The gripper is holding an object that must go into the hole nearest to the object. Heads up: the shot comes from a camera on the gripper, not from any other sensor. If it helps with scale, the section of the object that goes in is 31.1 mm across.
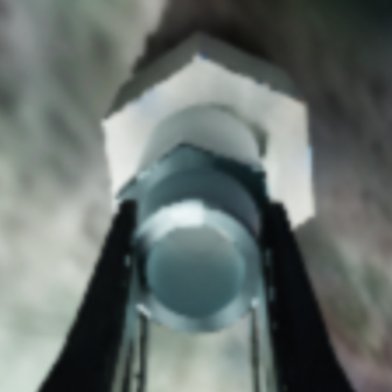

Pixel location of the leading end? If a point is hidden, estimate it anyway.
(200, 163)
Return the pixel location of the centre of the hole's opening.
(210, 169)
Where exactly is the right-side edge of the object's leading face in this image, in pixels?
(259, 161)
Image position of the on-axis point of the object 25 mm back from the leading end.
(198, 198)
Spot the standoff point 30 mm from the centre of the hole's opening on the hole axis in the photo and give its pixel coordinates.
(212, 213)
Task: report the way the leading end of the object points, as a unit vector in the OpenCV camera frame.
[0.00, -0.15, 0.99]
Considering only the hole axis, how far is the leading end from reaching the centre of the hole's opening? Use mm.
Hard to tell at this size: roughly 0 to 4 mm. A closer look would help.
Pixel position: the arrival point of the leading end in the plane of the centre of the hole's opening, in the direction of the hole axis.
(200, 163)
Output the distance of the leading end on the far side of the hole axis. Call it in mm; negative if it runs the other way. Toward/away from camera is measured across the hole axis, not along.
-2
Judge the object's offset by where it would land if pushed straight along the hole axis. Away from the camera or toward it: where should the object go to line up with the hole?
Away from it
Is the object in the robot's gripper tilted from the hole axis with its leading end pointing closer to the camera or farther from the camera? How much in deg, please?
1° farther
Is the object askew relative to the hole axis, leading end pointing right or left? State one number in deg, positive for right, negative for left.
1
